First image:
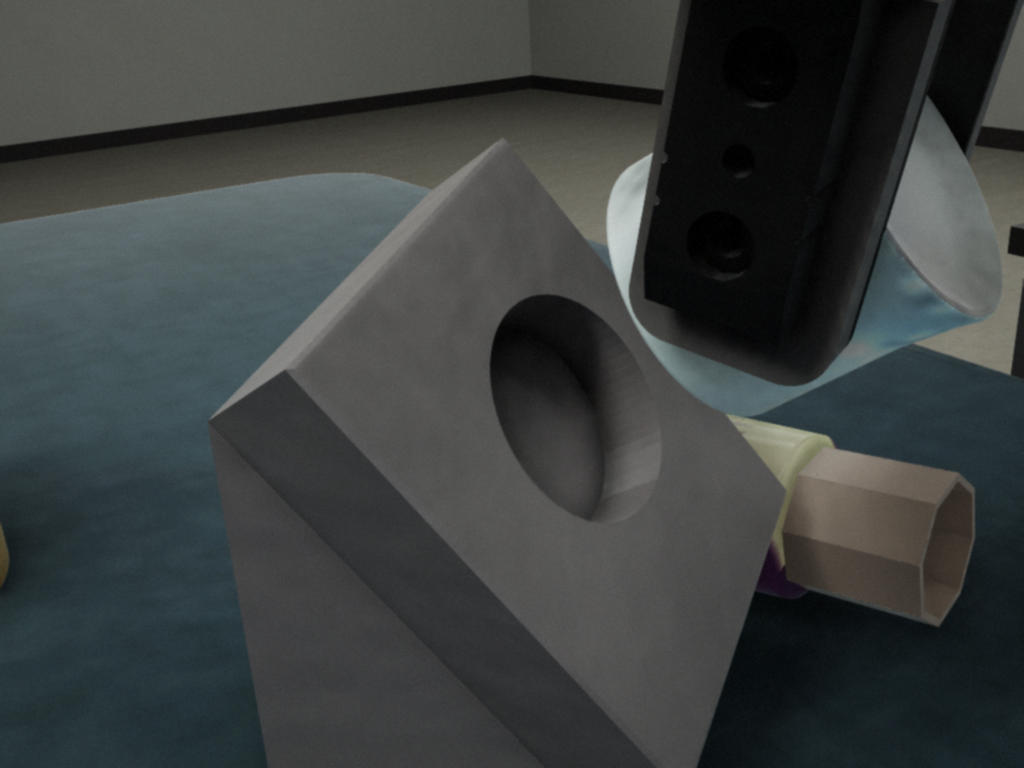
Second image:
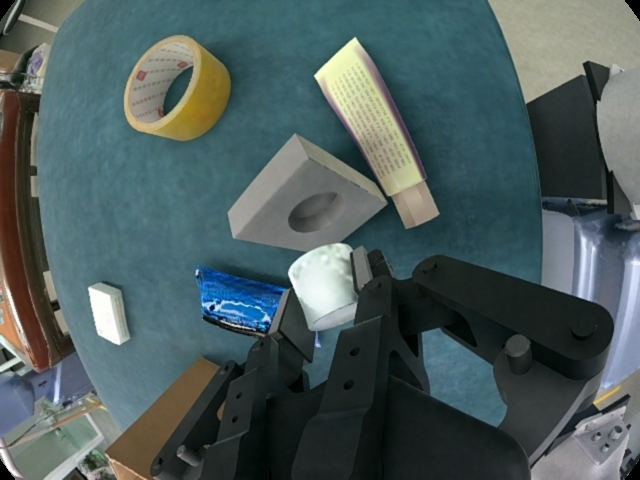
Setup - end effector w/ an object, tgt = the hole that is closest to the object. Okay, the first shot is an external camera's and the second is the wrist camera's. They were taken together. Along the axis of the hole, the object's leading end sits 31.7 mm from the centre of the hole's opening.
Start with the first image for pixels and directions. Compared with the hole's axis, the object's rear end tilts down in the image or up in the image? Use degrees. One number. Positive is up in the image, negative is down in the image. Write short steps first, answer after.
Leading end at [700, 287]
20 mm back along its center line: [840, 212]
If it were straight, that would be at [840, 215]
The difference has a component of 2.6 px up in the image
At about 8.94 px/mm, that's 2.6 / 8.94 = 0.3 mm
Its rear end leans asin(0.3 / 20) = 1° that way, so its leading end points down in the image
Final answer: 1
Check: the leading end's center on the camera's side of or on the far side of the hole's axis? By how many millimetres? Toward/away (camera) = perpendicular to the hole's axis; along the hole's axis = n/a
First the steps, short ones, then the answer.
The first image: leading end at [700, 287], hole at [581, 405]
The second image: leading end at [320, 263], hole at [317, 213]
Let g be the gap along the axis, d the offset away from the first image's camera, and s the offset downward in the first image
s ≈ -7.3 mm
In the first image it looks 19.6 mm out along the axis: 0.78 g + 0.62 d + 0.02 s = 19.6
In the second image it looks -8.9 mm across the axis (right is positive): 0.99 d + 0.13 s = -8.9
Solving: g = 31.7 mm, d = -8.0 mm
Final answer: Camera's side, 8.0 mm
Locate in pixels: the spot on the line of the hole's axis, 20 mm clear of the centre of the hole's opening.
[685, 357]
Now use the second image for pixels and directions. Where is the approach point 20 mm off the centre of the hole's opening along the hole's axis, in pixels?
[330, 241]
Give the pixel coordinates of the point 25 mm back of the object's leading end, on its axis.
[339, 307]
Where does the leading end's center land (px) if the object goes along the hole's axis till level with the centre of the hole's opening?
[300, 215]
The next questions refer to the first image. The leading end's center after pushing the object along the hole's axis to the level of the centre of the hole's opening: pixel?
[528, 376]
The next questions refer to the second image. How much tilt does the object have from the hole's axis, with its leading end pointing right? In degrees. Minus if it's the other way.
0
